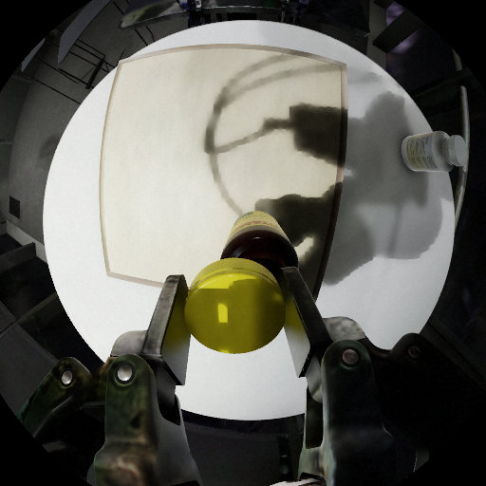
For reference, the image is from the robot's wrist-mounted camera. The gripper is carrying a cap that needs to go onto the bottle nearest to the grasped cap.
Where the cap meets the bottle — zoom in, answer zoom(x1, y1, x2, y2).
zoom(100, 200, 300, 400)
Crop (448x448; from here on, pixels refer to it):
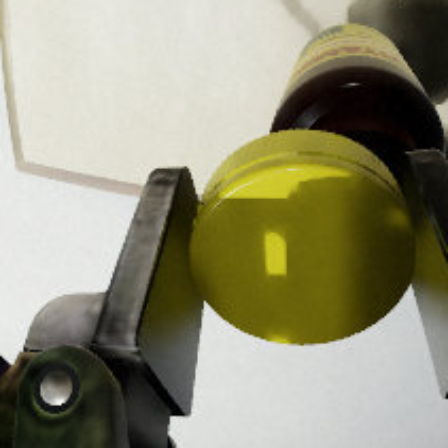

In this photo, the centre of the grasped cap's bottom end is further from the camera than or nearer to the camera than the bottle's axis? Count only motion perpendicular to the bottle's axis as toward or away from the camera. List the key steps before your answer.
Leading end at [302, 225], bottle at [360, 192]
Gap along the axis ≈ 19.5 mm
Pushed straight on, it lands at [308, 178]
Its miss has a component of 13.2 px nearer to the camera
Scale that way ≈ 3.73 px/mm
Offset = 13.2 / 3.73 = 3.5 mm
Answer: nearer

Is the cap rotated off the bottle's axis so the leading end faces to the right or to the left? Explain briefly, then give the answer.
Leading end at [302, 225]
10 mm back along its center line: [303, 255]
If it were straight, that would be at [298, 256]
The difference has a component of 5.4 px to the right
At about 5.71 px/mm, that's 5.4 / 5.71 = 0.9 mm
Its rear end leans asin(0.9 / 10) = 5° that way, so its leading end points to the left
Answer: left
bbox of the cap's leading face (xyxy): [199, 129, 403, 300]
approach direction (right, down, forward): [0.04, -0.29, 0.96]
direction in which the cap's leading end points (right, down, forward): [-0.06, -0.27, 0.96]
